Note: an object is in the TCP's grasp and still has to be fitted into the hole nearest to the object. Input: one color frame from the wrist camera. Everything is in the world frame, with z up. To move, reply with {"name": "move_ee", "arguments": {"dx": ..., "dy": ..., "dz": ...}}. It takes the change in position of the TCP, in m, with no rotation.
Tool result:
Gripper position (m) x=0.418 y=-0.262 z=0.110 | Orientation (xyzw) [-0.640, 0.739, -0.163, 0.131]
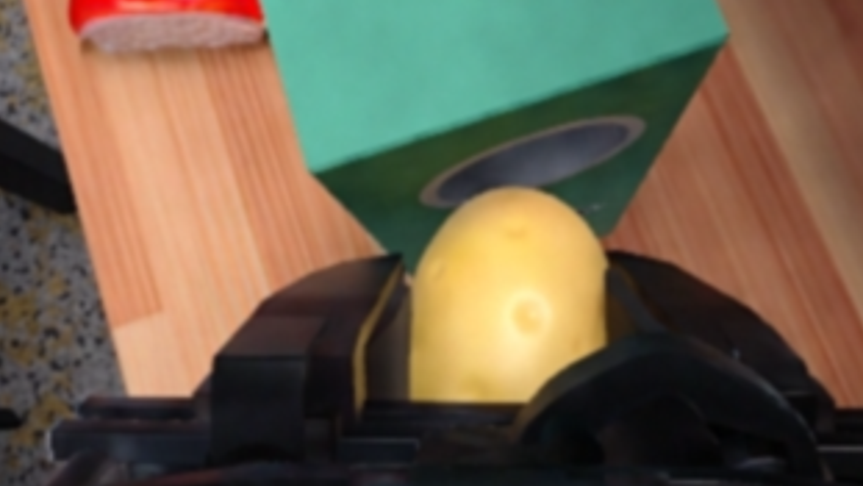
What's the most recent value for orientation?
[-0.640, 0.739, -0.163, 0.131]
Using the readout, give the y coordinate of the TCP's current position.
-0.262
